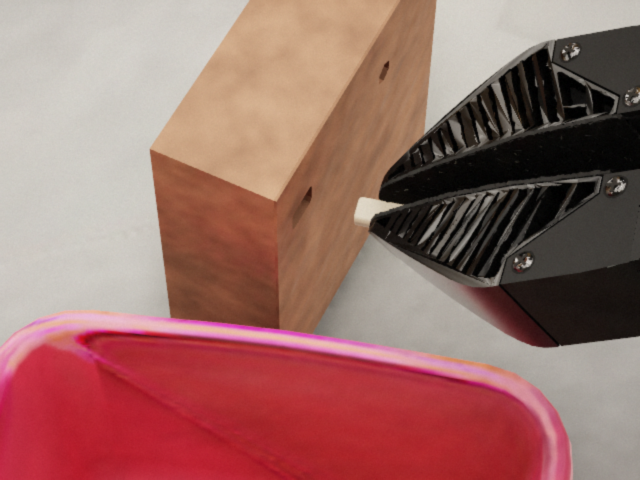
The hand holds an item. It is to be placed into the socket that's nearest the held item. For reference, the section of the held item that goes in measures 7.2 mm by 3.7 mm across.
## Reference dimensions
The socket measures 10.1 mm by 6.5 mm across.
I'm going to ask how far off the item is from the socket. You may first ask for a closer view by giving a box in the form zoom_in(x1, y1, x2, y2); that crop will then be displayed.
zoom_in(270, 150, 380, 260)
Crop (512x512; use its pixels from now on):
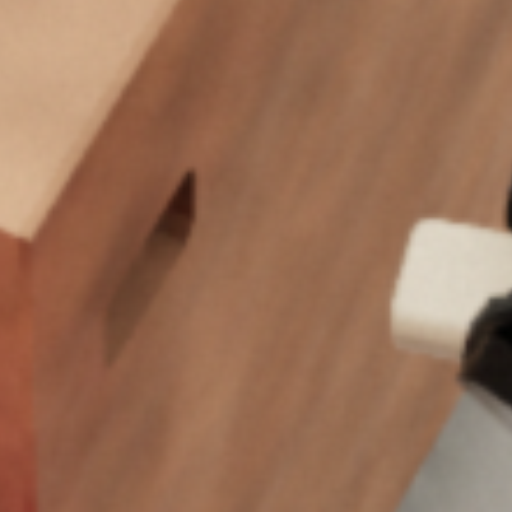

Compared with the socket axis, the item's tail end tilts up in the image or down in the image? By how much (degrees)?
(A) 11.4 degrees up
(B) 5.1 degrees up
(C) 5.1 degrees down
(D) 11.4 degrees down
A

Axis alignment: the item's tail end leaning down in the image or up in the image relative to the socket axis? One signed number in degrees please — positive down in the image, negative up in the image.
-11.4

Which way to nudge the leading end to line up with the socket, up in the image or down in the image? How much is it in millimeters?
down, 4.3 mm

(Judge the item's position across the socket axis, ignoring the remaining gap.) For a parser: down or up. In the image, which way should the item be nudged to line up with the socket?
down

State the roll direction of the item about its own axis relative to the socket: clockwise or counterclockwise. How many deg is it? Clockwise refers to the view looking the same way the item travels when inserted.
counterclockwise, 1.1 degrees

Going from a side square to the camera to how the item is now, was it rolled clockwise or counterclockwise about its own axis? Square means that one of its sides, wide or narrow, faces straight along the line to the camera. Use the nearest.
clockwise

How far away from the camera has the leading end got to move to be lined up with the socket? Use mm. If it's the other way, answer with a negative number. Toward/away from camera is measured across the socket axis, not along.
-7.4

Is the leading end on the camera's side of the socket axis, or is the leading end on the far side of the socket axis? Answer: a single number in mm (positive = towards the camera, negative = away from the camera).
-7.4

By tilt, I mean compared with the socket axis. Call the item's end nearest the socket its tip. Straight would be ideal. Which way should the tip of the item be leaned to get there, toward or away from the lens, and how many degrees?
Away from the lens, 4.8°

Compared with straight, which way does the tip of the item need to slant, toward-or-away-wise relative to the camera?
Away from the camera
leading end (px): (401,282)
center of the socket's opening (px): (149,270)
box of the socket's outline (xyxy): [104, 172, 194, 367]
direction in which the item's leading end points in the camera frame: [-0.97, -0.19, 0.15]
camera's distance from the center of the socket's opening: 42.5 cm
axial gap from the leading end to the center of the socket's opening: 10.6 mm
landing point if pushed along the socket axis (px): (215,205)
